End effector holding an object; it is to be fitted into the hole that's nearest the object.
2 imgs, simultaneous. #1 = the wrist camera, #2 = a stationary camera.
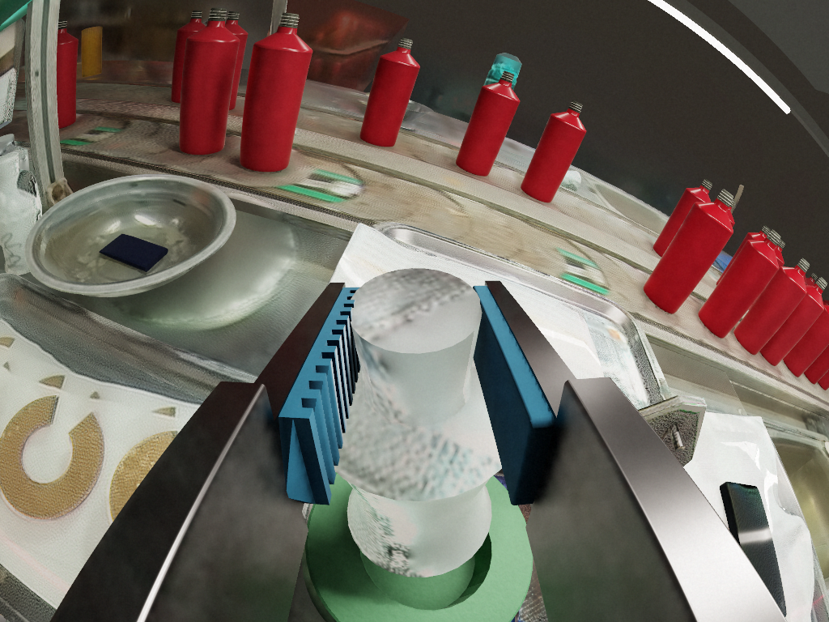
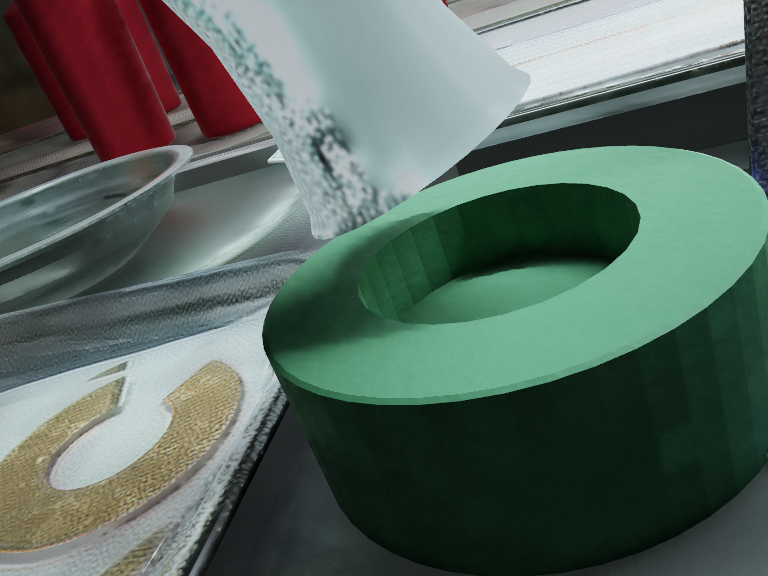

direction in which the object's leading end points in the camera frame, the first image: [0.02, 0.77, 0.64]
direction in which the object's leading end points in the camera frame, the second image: [0.59, 0.74, 0.32]
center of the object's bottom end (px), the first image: x=419, y=508
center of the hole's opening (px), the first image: x=428, y=544
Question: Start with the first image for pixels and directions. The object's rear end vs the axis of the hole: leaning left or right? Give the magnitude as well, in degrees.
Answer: left, 18 degrees
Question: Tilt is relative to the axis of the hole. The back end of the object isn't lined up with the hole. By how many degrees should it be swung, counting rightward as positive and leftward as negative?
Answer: +18°
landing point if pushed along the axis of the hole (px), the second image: x=444, y=241
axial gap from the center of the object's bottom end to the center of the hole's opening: 23.1 mm
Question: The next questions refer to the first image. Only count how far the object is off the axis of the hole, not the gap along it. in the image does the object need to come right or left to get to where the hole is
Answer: right
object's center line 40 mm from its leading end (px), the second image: x=308, y=5
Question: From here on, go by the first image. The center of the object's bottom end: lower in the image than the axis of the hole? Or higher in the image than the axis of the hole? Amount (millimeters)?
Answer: higher, 9.5 mm
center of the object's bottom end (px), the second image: x=415, y=153
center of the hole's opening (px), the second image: x=491, y=245
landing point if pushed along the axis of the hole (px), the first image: x=404, y=524
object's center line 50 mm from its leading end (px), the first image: x=418, y=453
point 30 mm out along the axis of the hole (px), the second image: x=454, y=121
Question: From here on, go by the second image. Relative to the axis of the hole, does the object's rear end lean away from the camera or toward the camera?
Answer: away
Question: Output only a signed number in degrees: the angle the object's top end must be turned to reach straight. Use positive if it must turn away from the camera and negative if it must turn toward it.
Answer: -3
